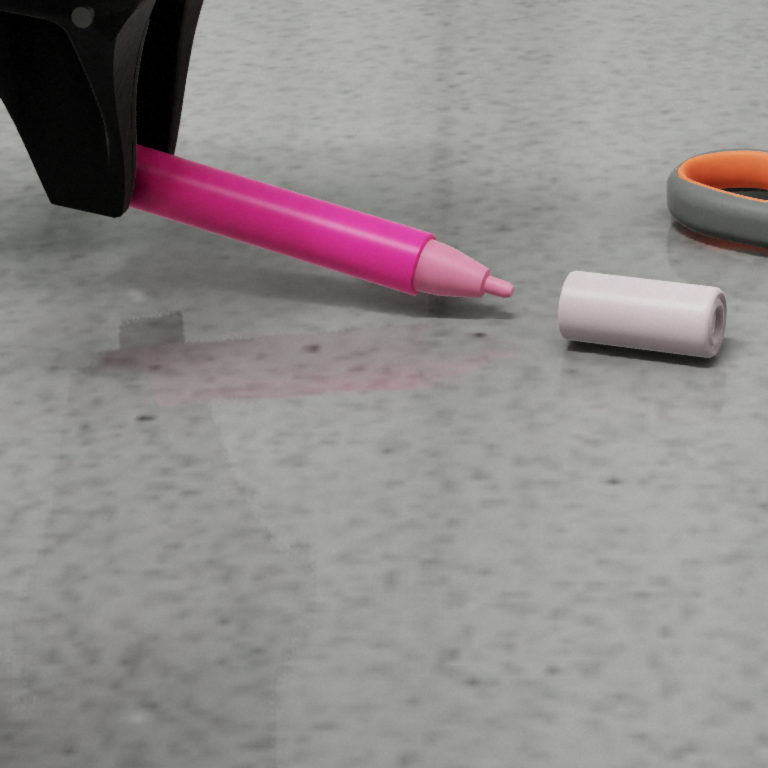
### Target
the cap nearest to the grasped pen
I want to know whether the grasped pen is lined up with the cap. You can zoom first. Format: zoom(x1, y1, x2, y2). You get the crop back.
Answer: zoom(350, 180, 630, 460)
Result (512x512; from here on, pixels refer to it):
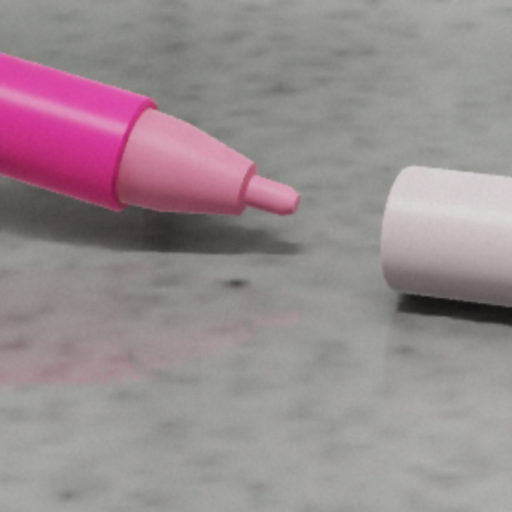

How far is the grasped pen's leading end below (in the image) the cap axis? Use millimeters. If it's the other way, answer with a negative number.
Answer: -1.4

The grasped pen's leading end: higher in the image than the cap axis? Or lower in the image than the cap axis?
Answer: Higher

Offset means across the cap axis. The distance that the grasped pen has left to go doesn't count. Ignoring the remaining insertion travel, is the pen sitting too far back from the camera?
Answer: Yes.

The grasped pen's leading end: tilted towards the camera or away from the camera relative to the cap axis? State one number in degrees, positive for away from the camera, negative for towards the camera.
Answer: 6

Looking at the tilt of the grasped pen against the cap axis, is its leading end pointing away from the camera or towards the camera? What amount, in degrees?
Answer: 6° away
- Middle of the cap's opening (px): (402, 228)
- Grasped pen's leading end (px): (296, 204)
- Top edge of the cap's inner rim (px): (409, 172)
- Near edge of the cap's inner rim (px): (384, 226)
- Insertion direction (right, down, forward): [0.91, 0.13, -0.39]
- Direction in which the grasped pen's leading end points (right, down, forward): [0.91, 0.30, -0.27]
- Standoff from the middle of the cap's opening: 16.9 mm
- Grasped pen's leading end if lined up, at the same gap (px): (279, 213)
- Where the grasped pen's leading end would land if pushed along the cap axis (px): (419, 219)
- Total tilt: 12°
